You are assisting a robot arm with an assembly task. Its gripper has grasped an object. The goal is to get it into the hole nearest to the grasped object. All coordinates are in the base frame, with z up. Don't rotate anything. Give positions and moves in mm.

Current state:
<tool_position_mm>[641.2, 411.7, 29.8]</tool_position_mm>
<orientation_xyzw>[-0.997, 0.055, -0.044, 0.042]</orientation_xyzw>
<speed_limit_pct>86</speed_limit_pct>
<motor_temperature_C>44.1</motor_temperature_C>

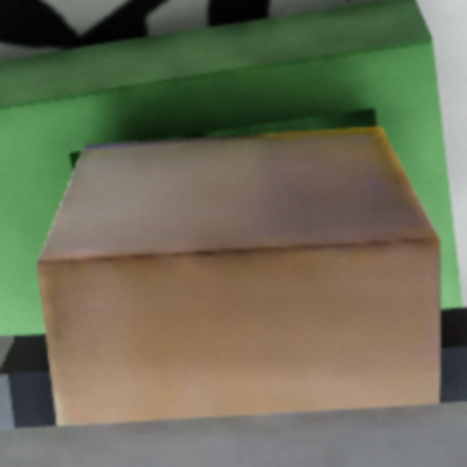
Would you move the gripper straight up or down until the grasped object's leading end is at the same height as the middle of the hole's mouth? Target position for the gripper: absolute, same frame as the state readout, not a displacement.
[641.2, 411.7, 23.3]
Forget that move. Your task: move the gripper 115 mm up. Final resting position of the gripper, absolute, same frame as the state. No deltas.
[641.2, 411.7, 144.8]
